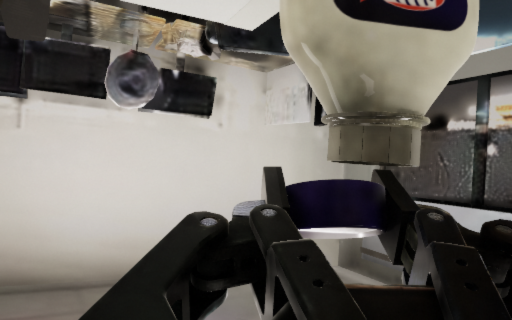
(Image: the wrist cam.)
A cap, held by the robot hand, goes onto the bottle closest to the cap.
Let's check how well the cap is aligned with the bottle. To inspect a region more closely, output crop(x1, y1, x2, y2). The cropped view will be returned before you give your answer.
crop(170, 50, 440, 320)
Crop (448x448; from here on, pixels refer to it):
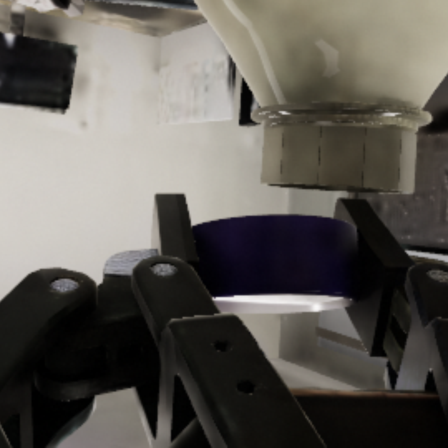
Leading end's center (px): x=266, y=232
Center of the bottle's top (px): x=334, y=188
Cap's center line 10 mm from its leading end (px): x=267, y=275
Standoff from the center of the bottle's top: 1.15 cm
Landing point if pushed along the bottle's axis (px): x=269, y=184
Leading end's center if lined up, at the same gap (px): x=331, y=237
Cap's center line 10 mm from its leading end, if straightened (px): x=263, y=275
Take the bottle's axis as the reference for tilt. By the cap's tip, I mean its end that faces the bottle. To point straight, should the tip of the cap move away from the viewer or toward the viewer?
toward
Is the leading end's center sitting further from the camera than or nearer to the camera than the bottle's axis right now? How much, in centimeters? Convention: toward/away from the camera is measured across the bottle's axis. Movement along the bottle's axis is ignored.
Hard to tell from this view: somewhere between 2.80 cm nearer and 0.10 cm further. A closer look or another angle would help.
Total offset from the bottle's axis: 1.59 cm
